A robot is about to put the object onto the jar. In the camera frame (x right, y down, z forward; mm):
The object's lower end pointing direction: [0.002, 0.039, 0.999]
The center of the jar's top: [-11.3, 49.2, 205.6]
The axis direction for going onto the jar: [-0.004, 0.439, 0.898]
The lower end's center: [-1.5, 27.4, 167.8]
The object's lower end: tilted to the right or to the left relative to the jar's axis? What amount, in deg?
0°
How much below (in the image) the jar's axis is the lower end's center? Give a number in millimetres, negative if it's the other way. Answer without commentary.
-3.0
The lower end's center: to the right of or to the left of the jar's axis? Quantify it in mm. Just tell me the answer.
right, 9.6 mm
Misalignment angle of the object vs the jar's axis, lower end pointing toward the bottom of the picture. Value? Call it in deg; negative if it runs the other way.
-24
